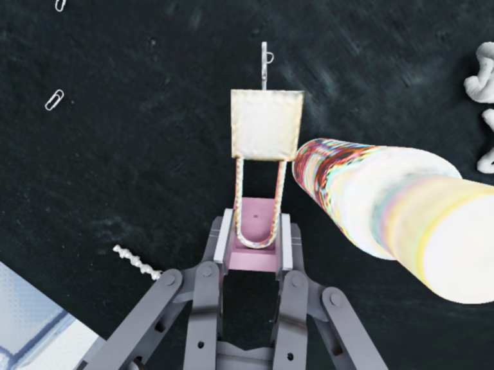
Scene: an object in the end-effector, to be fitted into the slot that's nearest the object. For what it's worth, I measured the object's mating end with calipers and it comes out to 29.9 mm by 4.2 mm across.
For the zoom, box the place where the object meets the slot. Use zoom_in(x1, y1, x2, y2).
zoom_in(120, 70, 370, 320)
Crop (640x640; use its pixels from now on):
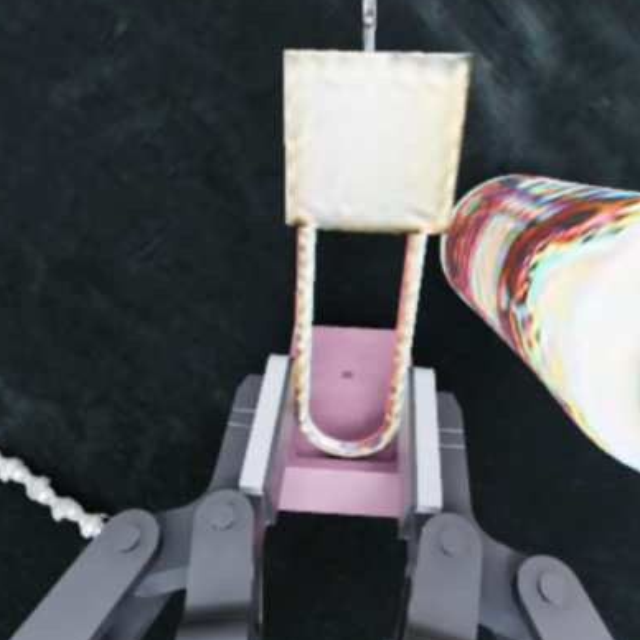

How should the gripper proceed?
Swing the object's tail end 5 degrees toward the camera, pivoting on its leading end. Turn it 4 degrees counterclockwise, as seen from its tail end. Shift the object 4.9 mm away from the camera. Then guide it straight in.

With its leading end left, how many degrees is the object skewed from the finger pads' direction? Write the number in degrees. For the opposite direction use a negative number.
-2

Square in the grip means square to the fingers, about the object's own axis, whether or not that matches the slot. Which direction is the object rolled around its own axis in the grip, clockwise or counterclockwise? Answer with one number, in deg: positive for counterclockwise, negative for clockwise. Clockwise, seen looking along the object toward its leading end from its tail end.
-2
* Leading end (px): (344, 454)
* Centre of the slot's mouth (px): (345, 453)
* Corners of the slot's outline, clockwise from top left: (295, 443), (396, 449), (397, 463), (293, 456)
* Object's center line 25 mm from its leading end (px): (347, 383)
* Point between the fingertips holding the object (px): (347, 399)
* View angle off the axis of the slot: 42 degrees
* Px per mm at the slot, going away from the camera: 2.6
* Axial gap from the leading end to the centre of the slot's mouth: 5.0 mm
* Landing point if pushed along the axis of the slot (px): (344, 465)
